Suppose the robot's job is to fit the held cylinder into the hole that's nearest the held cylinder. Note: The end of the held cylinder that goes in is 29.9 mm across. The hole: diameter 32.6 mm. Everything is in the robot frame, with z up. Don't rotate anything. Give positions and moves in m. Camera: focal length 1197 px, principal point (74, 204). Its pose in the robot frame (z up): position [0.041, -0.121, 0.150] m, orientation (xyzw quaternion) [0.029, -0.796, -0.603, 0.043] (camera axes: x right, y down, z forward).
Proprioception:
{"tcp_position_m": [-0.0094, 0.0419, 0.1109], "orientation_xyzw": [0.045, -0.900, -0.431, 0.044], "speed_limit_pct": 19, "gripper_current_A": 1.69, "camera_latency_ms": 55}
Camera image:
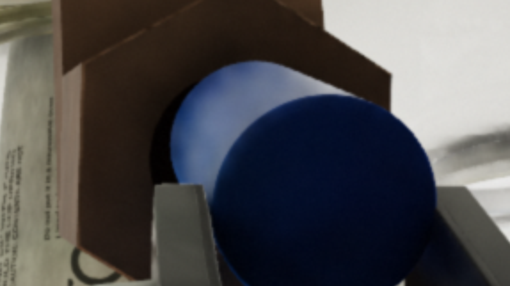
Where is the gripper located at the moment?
[-0.0094, 0.0419, 0.1109]
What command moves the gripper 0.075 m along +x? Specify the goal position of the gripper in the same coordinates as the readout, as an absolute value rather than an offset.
[0.0656, 0.0419, 0.1109]
